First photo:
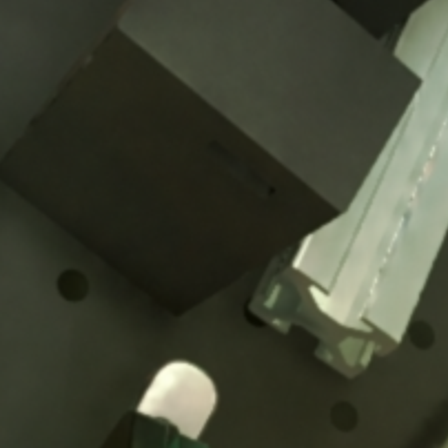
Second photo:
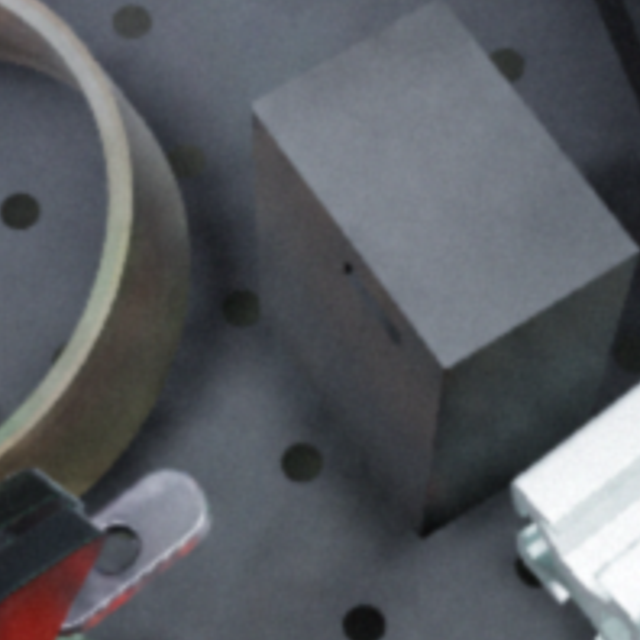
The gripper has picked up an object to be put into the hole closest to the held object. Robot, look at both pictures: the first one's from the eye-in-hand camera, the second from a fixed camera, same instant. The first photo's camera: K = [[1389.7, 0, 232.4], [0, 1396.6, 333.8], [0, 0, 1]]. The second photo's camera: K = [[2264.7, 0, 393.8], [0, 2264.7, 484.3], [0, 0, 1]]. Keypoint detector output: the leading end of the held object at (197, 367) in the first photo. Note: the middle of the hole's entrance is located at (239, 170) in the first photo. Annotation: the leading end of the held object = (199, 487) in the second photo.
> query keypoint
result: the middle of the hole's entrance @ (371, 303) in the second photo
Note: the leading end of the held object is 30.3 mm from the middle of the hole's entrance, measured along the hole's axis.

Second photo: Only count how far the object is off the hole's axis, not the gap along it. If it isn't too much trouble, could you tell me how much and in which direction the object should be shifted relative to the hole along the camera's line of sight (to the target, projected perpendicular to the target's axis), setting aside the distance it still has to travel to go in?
6 mm away from the camera
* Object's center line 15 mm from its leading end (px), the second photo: (94, 568)
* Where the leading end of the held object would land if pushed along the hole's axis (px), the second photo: (417, 355)
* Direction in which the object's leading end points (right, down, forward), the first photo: [0.47, -0.83, 0.30]

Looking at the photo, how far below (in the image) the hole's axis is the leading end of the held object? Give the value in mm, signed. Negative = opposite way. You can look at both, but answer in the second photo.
8

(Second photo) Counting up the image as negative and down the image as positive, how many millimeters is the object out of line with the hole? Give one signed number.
+8 mm

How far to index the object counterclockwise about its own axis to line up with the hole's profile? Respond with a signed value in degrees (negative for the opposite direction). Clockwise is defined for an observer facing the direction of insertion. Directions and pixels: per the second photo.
-5

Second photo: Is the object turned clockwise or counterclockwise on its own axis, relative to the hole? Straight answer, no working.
Counterclockwise
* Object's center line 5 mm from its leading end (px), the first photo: (179, 398)
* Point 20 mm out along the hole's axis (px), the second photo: (231, 387)

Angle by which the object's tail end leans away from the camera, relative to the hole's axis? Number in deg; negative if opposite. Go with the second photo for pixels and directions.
6

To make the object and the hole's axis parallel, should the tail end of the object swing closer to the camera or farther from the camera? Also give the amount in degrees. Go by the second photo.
Closer, 6 degrees
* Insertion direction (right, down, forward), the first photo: [0.46, -0.76, 0.45]
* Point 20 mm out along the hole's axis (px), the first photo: (172, 272)
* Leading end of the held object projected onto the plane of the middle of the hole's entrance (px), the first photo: (296, 205)

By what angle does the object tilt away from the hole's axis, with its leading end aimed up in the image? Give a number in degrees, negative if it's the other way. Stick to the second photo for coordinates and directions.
7

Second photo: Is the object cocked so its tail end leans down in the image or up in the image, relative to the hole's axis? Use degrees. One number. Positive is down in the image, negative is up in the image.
7
